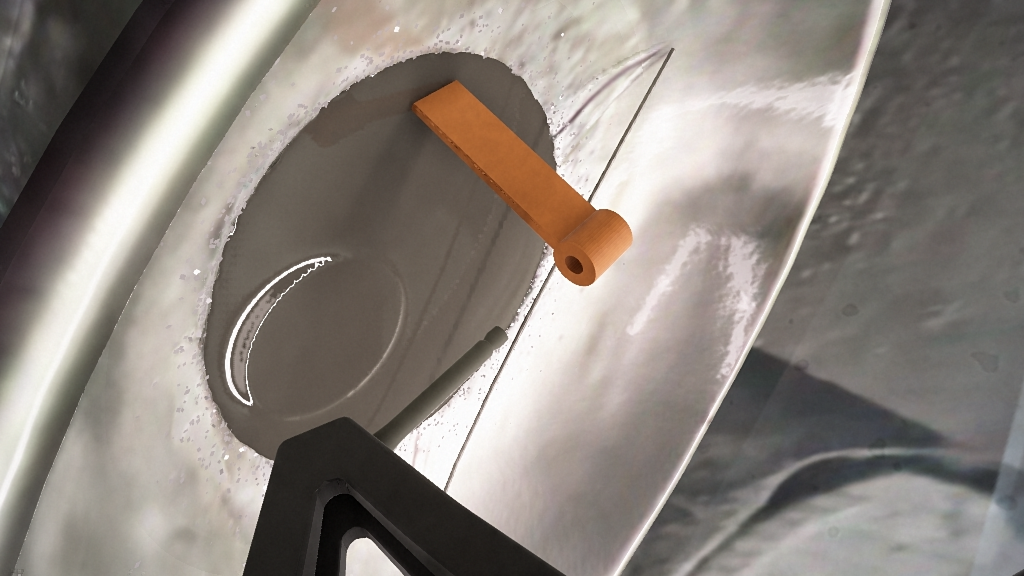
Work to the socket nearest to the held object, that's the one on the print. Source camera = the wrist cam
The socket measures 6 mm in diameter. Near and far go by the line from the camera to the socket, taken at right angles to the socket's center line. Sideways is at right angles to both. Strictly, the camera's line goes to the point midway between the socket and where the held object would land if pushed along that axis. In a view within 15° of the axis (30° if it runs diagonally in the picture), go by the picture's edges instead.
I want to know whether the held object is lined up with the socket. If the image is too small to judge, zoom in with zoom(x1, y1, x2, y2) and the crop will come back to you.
zoom(380, 150, 650, 420)
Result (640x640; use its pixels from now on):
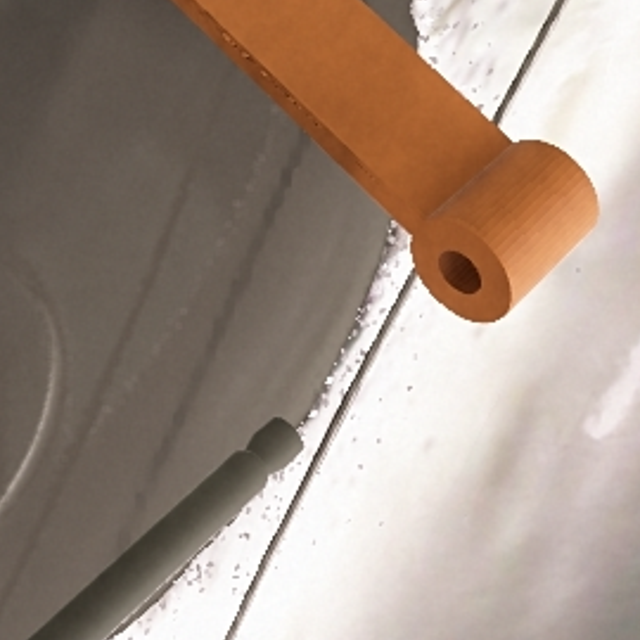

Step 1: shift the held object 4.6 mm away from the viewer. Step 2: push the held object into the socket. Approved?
No. That move goes the wrong way. Shift the held object 4.6 mm toward the viewer. Then slide it straight in.

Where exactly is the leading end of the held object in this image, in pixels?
(286, 435)

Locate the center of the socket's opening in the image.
(459, 272)

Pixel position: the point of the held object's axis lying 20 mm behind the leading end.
(154, 557)

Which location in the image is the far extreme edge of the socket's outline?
(448, 283)

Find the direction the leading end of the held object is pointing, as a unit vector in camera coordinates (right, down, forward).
[0.64, -0.56, 0.52]

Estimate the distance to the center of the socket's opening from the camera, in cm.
15.2 cm

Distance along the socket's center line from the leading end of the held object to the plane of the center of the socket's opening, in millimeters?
28.0 mm

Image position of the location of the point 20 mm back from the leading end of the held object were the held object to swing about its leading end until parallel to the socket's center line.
(154, 558)

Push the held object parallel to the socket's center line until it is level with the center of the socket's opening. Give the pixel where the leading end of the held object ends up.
(443, 290)
